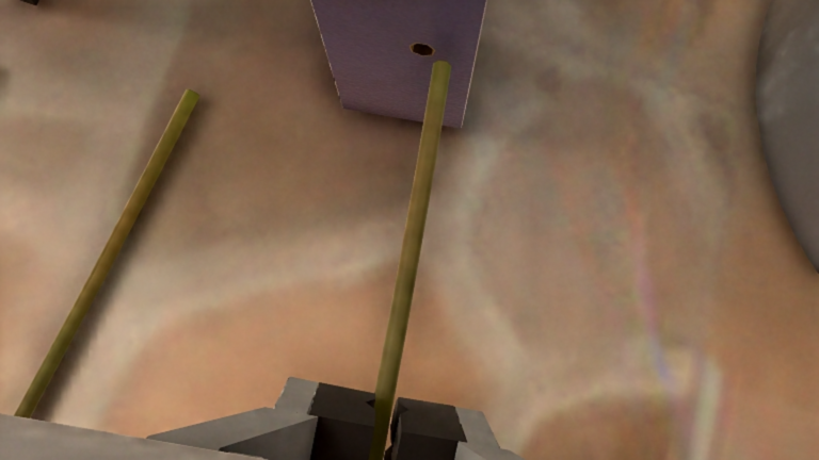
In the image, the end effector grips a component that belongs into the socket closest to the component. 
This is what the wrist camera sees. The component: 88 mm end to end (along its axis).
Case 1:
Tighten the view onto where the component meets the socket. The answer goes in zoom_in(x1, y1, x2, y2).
zoom_in(340, 0, 550, 210)
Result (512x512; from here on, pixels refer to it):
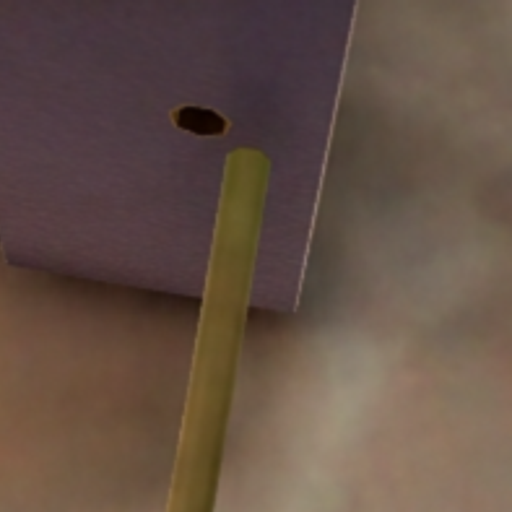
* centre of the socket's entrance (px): [199, 121]
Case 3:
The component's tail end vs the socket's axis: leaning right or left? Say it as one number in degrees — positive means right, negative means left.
0
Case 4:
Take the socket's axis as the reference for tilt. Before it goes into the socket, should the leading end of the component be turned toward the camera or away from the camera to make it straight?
toward
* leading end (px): [248, 159]
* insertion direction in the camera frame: [0.18, -0.96, 0.20]
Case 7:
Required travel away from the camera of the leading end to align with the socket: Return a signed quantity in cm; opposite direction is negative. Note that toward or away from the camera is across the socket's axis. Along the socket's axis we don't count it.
0.06
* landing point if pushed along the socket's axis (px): [254, 128]
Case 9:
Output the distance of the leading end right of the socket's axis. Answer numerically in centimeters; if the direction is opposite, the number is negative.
0.47
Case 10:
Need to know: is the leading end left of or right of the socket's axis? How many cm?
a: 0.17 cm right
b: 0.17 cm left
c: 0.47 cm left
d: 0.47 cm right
d
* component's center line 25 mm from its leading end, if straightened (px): [197, 436]
